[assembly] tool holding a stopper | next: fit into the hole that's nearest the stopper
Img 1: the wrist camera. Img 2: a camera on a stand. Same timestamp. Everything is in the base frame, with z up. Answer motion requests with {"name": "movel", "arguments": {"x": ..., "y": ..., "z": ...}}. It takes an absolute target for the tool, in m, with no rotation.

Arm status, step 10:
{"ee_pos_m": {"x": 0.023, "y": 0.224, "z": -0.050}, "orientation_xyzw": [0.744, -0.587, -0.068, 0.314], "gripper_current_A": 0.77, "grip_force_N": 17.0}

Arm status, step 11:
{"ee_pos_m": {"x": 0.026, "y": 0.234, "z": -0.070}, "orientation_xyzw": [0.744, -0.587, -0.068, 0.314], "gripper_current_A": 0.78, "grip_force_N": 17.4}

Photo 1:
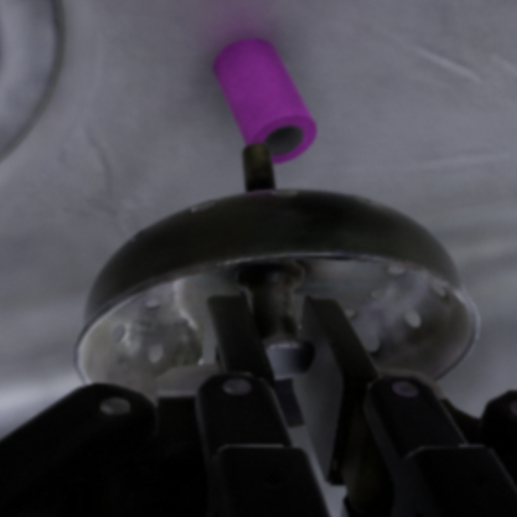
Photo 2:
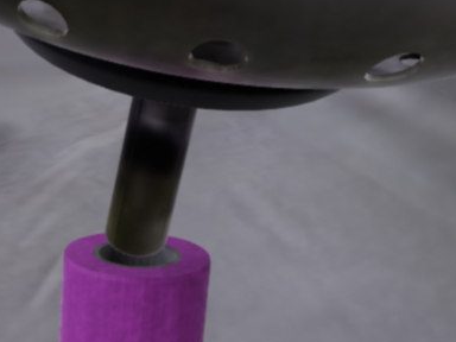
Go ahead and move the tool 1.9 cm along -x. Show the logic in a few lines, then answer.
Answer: Now at {"x": 0.026, "y": 0.234, "z": -0.070}
Move by {"x": -0.019, "y": 0.000, "z": 0.000}
x: 0.026 - 0.019 = 0.007
y: 0.234 + 0.000 = 0.234
z: -0.070 + 0.000 = -0.070
So: {"name": "movel", "arguments": {"x": 0.007, "y": 0.234, "z": -0.070}}
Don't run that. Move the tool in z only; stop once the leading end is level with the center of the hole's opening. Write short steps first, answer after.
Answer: Now at {"x": 0.026, "y": 0.234, "z": -0.070}
Move by {"x": 0.000, "y": 0.000, "z": -0.004}
x: 0.026 + 0.000 = 0.026
y: 0.234 + 0.000 = 0.234
z: -0.070 - 0.004 = -0.074
So: {"name": "movel", "arguments": {"x": 0.026, "y": 0.234, "z": -0.074}}
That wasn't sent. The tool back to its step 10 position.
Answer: {"name": "movel", "arguments": {"x": 0.023, "y": 0.224, "z": -0.050}}
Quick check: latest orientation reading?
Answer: [0.744, -0.587, -0.068, 0.314]
